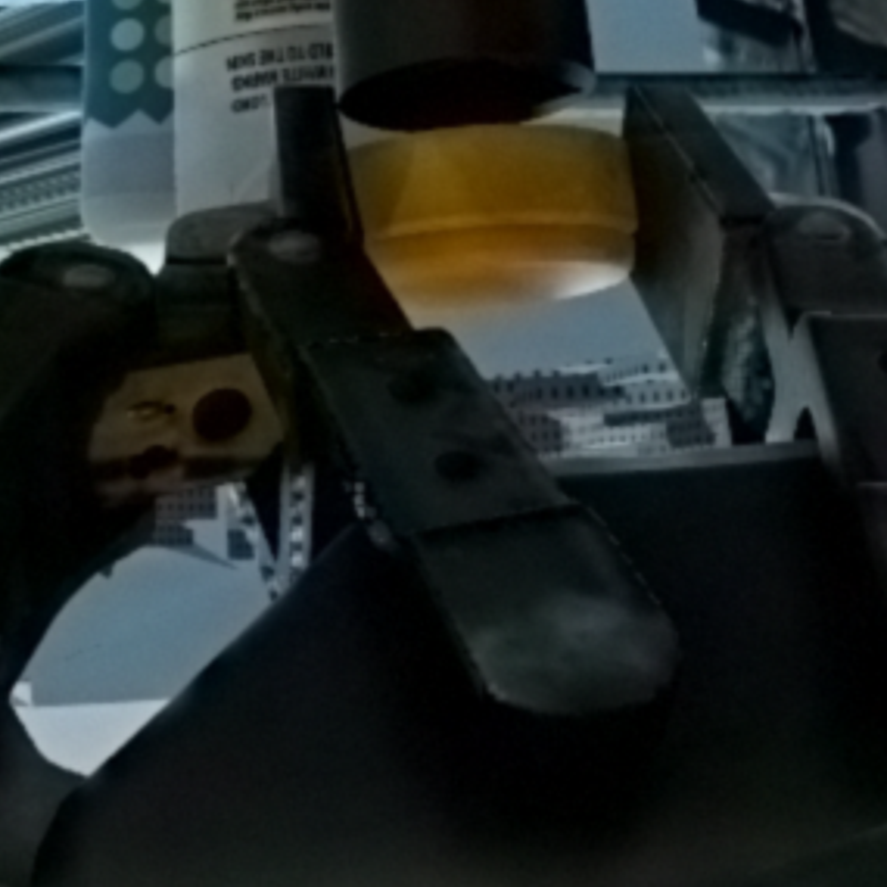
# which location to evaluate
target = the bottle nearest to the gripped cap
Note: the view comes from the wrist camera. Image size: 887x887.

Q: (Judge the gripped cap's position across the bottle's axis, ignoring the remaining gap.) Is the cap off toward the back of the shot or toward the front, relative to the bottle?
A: Toward the back
